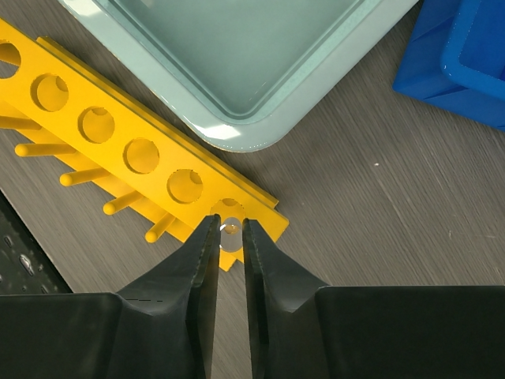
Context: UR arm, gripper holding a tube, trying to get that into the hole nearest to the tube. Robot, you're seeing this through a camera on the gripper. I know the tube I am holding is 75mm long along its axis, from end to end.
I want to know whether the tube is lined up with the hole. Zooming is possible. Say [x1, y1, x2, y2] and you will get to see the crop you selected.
[190, 180, 290, 280]
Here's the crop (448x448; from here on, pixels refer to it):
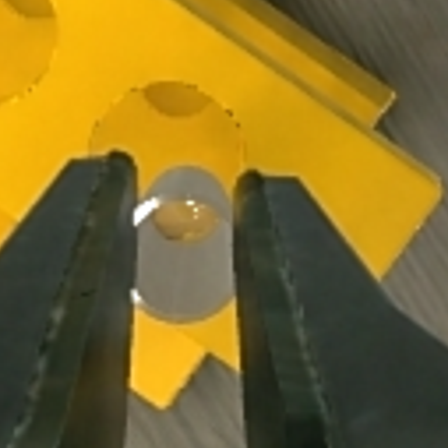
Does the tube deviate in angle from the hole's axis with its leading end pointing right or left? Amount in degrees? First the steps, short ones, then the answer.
Leading end at (186, 205)
50 mm back along its center line: (184, 235)
If it were straight, that would be at (178, 312)
The difference has a component of 5.9 px right
At about 9.39 px/mm, that's 5.9 / 9.39 = 0.6 mm
Its rear end leans asin(0.6 / 50) = 1° that way, so its leading end points left
So: 1 degree left
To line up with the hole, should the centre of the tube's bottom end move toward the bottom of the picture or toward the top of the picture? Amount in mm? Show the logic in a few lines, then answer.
Leading end at (186, 205), hole at (167, 160)
Gap along the axis ≈ 3.5 mm
Pushed straight in, it lands at (187, 199)
Its miss has a component of 39.0 px toward the bottom of the picture
Scale that way ≈ 7.02 px/mm
Offset = 39.0 / 7.02 = 5.6 mm
So: 5.6 mm up
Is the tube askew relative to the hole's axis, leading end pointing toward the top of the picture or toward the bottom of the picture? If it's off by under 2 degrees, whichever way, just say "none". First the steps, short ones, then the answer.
Leading end at (186, 205)
50 mm back along its center line: (184, 235)
If it were straight, that would be at (178, 312)
The difference has a component of 75.3 px toward the top of the picture
At about 9.12 px/mm, that's 75.3 / 9.12 = 8.3 mm
Its rear end leans asin(8.3 / 50) = 10° that way, so its leading end points toward the bottom of the picture
So: down
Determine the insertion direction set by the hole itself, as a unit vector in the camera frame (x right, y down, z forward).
[-0.04, -0.13, 0.99]
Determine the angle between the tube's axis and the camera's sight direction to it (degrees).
4
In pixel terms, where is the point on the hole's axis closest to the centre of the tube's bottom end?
(166, 165)
